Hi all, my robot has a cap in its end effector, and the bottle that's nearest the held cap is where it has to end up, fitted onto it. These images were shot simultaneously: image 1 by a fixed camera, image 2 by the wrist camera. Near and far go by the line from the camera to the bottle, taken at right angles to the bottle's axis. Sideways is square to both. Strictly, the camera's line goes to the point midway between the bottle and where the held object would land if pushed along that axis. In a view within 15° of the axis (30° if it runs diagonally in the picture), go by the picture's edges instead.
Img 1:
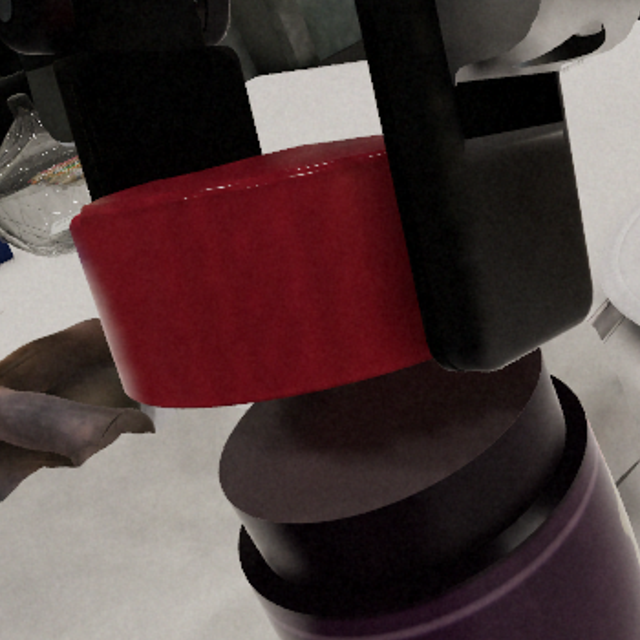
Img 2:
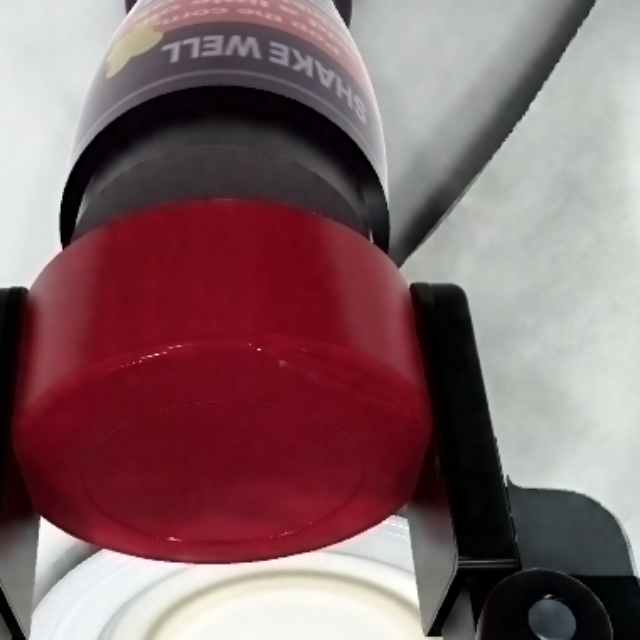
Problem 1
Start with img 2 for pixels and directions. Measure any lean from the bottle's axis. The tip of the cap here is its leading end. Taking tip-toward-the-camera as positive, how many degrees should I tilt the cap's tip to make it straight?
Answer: -15 degrees
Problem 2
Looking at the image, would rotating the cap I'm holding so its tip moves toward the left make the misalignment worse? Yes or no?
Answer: Yes
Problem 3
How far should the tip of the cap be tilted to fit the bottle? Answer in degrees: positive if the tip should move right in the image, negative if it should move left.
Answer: +5°
